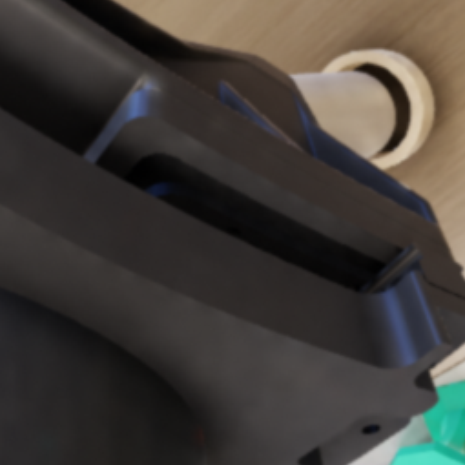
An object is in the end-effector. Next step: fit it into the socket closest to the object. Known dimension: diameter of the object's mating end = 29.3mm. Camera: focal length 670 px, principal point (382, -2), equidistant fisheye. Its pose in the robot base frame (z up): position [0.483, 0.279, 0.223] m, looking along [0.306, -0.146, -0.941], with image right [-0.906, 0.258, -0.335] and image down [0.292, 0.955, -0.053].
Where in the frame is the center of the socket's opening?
(364, 111)

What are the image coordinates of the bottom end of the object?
(354, 115)

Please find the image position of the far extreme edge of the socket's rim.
(321, 123)

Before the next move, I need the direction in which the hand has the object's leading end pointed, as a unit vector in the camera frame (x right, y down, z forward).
[0.33, 0.08, 0.94]

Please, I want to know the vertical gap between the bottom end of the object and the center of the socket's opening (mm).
0.5 mm

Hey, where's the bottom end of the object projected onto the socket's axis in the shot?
(363, 111)

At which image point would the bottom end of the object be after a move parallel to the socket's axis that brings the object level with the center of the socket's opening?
(354, 115)

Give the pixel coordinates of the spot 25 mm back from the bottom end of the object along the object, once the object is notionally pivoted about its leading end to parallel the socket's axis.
(323, 124)

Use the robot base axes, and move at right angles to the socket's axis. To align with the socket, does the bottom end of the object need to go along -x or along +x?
-x

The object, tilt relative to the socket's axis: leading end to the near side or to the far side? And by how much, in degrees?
Far side, 1 degree

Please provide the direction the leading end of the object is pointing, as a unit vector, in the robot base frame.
[0.01, 0.02, -1.00]

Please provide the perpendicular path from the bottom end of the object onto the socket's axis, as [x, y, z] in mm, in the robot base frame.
[-3.5, -0.4, 0.0]

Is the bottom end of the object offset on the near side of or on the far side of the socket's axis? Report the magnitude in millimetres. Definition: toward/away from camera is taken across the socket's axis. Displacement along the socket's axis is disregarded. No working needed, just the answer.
Far side, 3.5 mm

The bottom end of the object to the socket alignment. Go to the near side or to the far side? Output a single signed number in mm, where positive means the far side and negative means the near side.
-3.5

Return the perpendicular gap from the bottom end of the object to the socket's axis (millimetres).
3.5 mm
